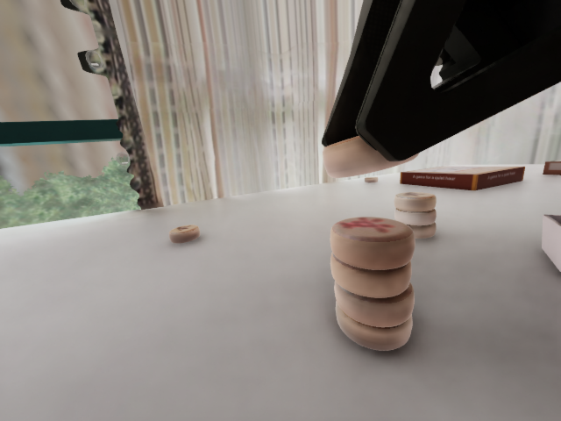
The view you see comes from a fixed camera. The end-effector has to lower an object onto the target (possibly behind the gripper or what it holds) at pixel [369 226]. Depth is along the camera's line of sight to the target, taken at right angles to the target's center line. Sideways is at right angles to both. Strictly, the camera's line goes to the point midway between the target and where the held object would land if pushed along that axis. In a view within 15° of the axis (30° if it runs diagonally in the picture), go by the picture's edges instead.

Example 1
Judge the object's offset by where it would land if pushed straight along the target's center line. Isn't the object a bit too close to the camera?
Yes

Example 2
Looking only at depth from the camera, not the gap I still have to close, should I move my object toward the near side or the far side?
Toward the far side.

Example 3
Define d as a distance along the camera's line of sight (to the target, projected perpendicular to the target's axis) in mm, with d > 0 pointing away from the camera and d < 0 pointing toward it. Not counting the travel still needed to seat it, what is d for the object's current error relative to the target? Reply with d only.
-2.1

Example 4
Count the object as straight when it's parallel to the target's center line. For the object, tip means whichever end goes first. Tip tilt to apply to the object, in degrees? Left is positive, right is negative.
+10.5°

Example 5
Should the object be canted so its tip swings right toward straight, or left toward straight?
Left

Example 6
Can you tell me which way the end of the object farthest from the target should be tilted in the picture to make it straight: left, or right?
Right
